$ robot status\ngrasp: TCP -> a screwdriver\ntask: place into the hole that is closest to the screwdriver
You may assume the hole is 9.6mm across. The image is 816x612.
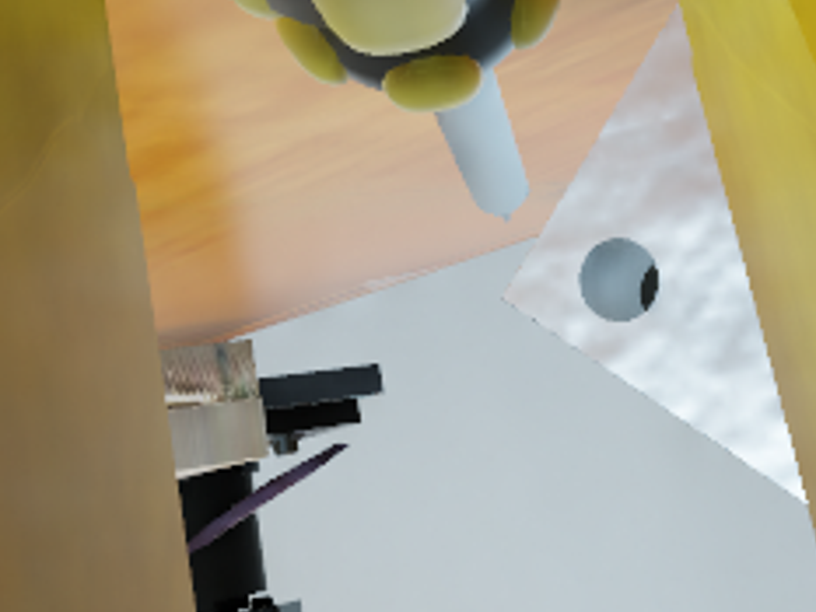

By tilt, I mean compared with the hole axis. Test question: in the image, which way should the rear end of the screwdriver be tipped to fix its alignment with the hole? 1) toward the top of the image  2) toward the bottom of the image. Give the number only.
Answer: 2
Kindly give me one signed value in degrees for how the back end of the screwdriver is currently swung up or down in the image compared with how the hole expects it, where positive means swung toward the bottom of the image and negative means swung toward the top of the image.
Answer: -5°
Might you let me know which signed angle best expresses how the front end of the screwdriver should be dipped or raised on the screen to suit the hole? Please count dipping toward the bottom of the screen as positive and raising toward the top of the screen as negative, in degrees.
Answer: -5°
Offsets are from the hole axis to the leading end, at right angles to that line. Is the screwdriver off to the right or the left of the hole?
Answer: It's off to the left.
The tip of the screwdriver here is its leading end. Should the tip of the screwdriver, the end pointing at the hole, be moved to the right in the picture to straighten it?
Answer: Yes
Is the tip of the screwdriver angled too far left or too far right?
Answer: Too far left
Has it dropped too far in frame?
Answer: No
